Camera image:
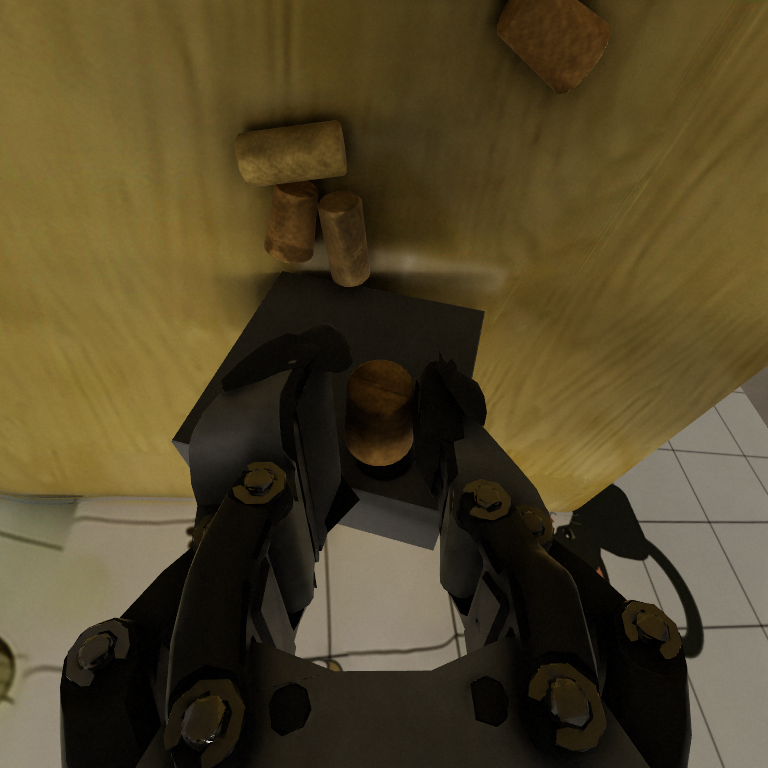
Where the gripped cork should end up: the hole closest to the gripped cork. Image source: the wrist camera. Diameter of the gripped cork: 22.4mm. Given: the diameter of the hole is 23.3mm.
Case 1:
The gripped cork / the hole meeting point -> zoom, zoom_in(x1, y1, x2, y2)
zoom_in(260, 360, 460, 560)
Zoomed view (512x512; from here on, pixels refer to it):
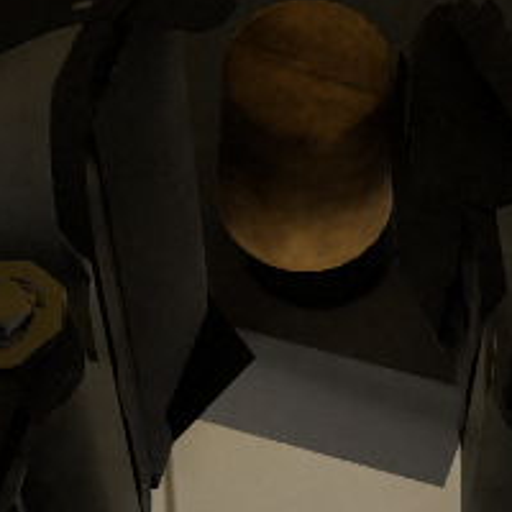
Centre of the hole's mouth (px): (317, 234)
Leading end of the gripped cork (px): (304, 189)
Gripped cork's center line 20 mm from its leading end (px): (306, 114)
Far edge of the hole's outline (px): (319, 165)
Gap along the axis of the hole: 22.0 mm
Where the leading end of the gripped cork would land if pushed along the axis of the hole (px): (302, 270)
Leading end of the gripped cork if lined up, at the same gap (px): (321, 151)
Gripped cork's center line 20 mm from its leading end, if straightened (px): (307, 97)

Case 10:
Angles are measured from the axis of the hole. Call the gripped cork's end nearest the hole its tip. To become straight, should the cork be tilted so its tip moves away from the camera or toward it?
It should be tilted so its tip moves toward the camera.

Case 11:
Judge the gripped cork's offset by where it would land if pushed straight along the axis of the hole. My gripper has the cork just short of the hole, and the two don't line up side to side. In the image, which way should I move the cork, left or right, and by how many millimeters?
Right, 2.0 mm

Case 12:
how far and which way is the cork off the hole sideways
2.0 mm left

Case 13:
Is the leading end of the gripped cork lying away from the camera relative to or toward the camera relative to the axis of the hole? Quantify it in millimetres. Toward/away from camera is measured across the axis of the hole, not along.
5.9 mm toward

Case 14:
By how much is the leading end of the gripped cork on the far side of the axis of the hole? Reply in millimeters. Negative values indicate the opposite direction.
-5.9
